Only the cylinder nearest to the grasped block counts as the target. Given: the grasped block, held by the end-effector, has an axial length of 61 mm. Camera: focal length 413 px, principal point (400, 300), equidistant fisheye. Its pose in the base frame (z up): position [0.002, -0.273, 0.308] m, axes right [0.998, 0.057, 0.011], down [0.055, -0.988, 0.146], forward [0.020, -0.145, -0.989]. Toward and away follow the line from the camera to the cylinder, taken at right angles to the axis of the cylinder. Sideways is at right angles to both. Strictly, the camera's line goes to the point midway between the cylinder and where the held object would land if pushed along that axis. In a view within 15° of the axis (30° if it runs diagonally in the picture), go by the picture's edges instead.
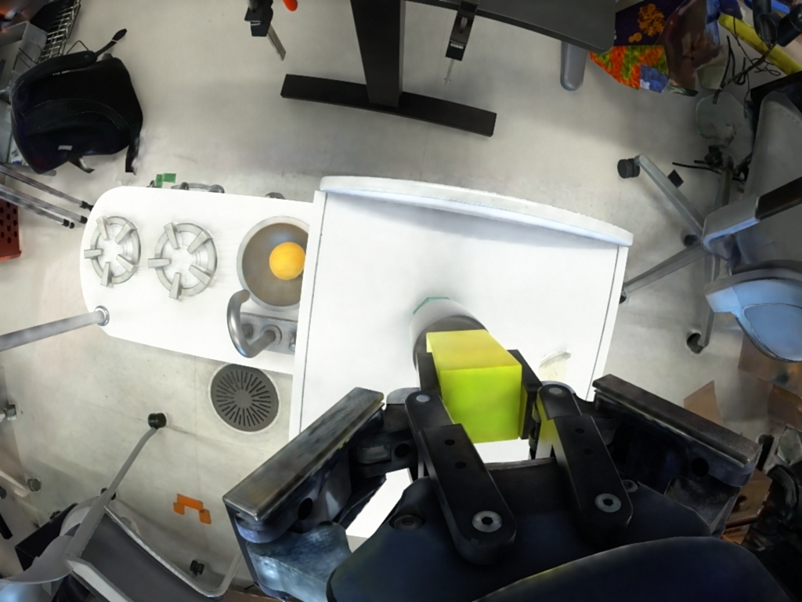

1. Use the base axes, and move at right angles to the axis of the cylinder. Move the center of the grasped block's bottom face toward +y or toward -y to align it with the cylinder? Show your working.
Move to the right ≈ -0.1 mm, along [0.86, 0.51, 0.00]
Move further from the camera ≈ 2.0 mm, along [0.51, -0.86, 0.00]
y: -0.1 × 0.51 + 2.0 × -0.86 = -1.8 mm
Final answer: -y
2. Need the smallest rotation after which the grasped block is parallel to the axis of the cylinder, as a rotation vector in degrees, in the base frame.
[0, 0, 0]
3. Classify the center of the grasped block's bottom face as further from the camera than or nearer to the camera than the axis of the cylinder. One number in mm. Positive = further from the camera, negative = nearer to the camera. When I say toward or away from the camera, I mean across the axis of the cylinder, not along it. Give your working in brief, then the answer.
Leading end at (456, 360), cylinder at (454, 356)
Gap along the axis ≈ 12.3 mm
Pushed straight on, it lands at (453, 353)
Its miss has a component of 3.6 px nearer to the camera
Scale that way ≈ 1.82 px/mm
Offset = 3.6 / 1.82 = 2.0 mm
Final answer: -2.0
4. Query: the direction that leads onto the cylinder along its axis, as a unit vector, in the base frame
[0.00, 0.00, -1.00]
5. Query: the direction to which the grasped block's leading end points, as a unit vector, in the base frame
[0.00, -0.01, -1.00]
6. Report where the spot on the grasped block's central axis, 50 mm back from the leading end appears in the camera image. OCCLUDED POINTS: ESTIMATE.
(475, 396)
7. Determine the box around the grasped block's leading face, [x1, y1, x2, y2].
[426, 329, 485, 390]
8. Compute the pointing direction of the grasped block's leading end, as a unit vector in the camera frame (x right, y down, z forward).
[-0.02, -0.14, 0.99]
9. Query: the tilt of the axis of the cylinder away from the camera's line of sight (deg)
18°
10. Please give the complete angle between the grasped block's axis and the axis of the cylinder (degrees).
0°
